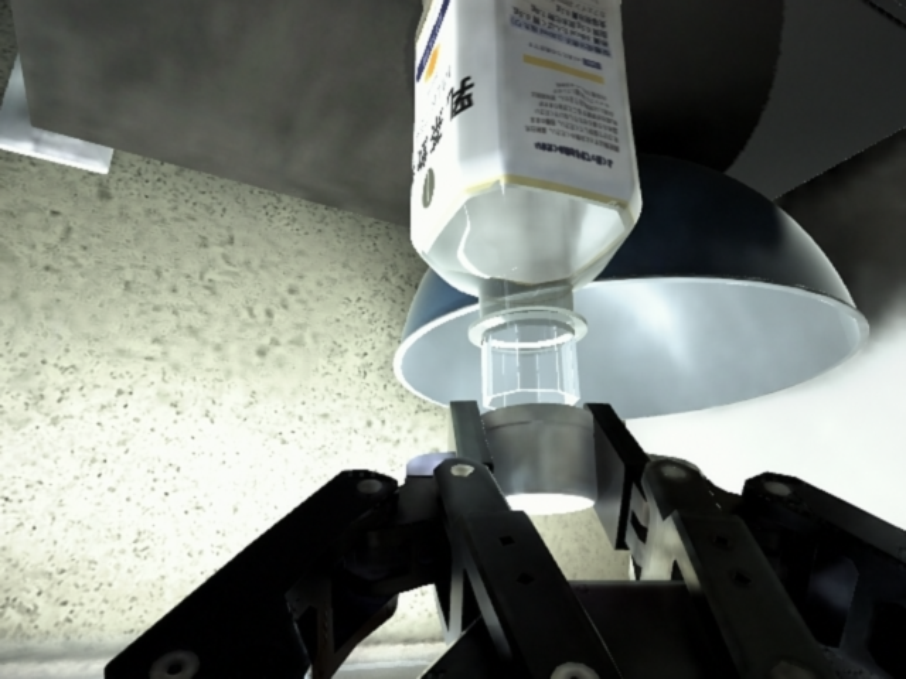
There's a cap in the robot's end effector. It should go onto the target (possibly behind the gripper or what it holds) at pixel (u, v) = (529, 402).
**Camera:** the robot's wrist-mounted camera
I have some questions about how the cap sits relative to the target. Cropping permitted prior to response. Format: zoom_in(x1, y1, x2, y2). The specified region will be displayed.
zoom_in(430, 360, 630, 560)
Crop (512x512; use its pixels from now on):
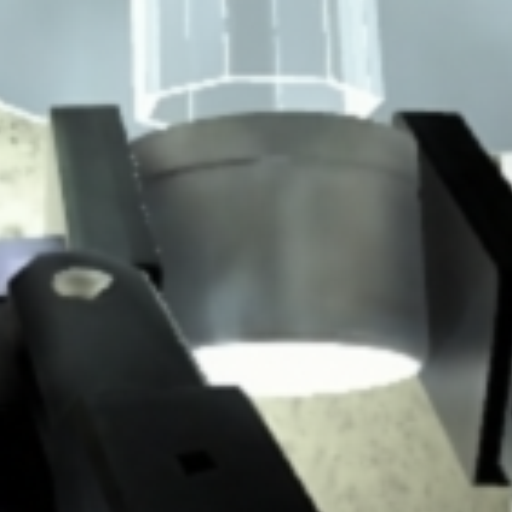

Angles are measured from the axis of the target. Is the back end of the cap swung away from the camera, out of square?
No

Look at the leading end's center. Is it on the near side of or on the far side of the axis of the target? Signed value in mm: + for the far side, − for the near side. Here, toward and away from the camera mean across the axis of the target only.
-1.9

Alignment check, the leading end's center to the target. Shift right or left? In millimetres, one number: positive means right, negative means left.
-0.4

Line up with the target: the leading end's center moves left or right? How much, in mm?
0.4 mm left
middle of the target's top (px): (255, 110)
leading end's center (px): (261, 159)
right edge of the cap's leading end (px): (418, 153)
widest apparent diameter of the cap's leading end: 310 px
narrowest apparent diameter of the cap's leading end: 92 px
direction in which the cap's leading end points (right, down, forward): [0.00, -0.90, 0.43]
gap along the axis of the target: 5.7 mm
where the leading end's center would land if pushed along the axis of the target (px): (259, 106)
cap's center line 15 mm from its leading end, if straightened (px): (268, 306)
